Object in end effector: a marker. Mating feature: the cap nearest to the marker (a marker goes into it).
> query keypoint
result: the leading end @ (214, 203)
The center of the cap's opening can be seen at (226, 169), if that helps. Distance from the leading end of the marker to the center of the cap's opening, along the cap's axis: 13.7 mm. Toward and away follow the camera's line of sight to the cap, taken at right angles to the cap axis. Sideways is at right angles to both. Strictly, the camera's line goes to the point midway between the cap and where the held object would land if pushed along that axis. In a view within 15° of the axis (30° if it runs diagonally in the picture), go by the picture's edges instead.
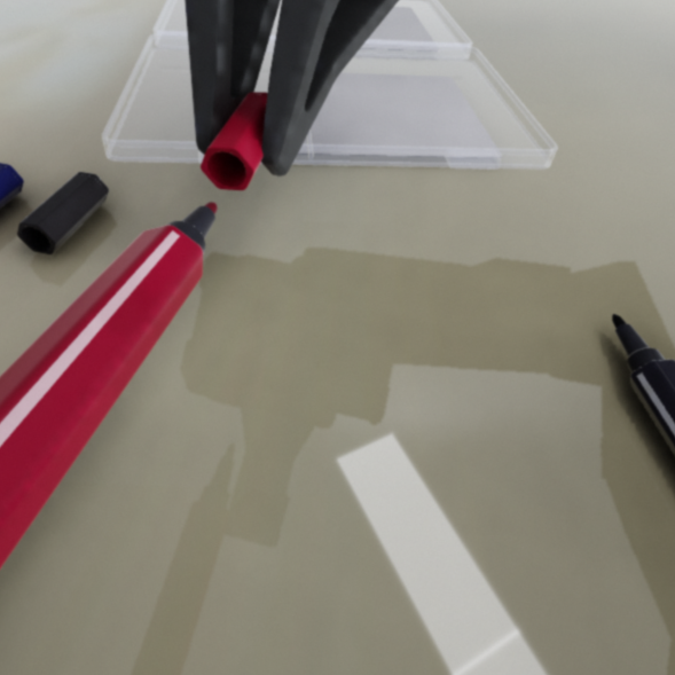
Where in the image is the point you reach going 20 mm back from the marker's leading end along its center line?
(165, 263)

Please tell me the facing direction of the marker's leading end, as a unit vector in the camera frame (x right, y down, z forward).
[0.20, -0.51, 0.84]

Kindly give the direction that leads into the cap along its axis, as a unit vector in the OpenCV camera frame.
[0.22, -0.65, 0.73]

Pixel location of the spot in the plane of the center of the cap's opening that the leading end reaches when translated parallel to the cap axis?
(239, 163)

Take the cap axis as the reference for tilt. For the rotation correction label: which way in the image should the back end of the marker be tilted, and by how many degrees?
Right, 5°

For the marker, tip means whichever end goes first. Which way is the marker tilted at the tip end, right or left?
Right

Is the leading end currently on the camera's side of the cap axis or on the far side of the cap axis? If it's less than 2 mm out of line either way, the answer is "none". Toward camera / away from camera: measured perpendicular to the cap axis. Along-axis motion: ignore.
camera's side

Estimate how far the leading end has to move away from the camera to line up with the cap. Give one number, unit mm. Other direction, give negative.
+3.3

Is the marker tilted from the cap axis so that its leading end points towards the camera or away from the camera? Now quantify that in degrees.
9° away

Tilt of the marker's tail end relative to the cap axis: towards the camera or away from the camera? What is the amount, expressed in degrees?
9° towards
